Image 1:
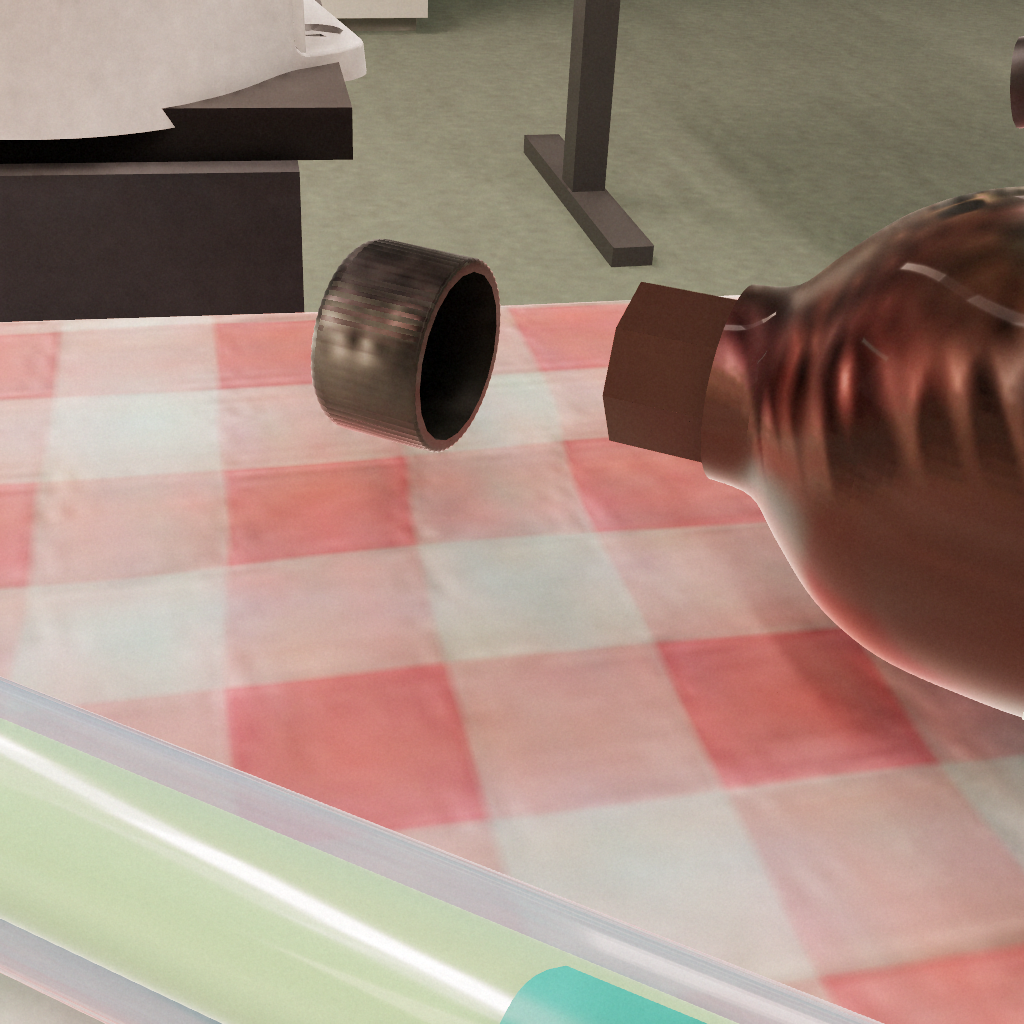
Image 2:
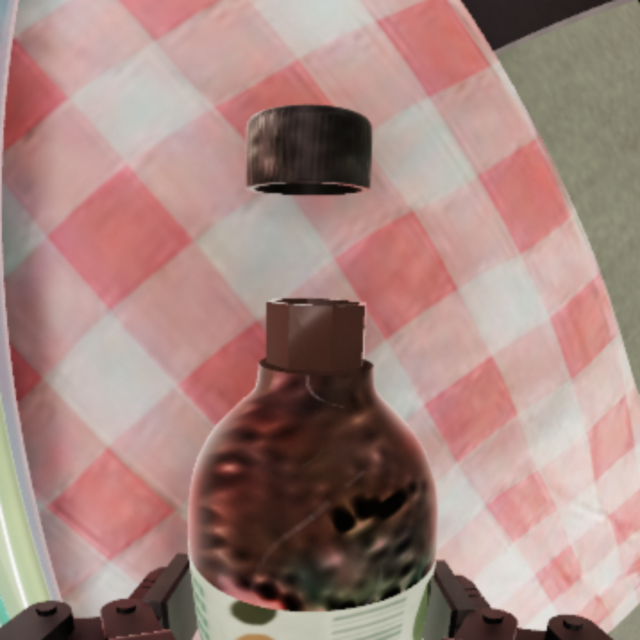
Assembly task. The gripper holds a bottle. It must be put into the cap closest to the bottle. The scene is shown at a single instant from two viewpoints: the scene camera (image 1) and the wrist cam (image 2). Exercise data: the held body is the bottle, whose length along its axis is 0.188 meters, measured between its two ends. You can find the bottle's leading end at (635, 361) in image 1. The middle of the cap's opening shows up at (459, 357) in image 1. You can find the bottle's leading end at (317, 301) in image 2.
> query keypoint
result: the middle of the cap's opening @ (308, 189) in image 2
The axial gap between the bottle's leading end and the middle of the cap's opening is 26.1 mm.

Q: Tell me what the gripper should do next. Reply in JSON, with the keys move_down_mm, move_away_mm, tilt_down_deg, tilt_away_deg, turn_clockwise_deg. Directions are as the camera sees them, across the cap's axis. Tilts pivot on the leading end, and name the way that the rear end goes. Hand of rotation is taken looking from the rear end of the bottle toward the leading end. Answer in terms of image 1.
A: {"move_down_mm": 5.0, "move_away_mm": 1.0, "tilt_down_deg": 1, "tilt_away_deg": 2, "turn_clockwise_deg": 0}
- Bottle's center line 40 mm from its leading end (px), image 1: (928, 423)
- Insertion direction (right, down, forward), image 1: [-0.91, -0.25, 0.33]
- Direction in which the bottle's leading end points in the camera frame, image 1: [-0.90, -0.23, 0.36]
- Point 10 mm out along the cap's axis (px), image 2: (307, 231)
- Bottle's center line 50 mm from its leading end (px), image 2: (312, 501)
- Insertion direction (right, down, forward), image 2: [0.02, -0.93, -0.38]
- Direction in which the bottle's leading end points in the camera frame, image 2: [0.03, -0.94, -0.34]
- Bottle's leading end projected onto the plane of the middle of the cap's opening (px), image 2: (319, 187)
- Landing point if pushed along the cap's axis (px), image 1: (464, 322)
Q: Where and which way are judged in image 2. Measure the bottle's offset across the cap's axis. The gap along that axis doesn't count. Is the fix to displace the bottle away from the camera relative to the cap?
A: Yes
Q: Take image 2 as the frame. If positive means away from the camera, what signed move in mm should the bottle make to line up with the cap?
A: +4.5 mm
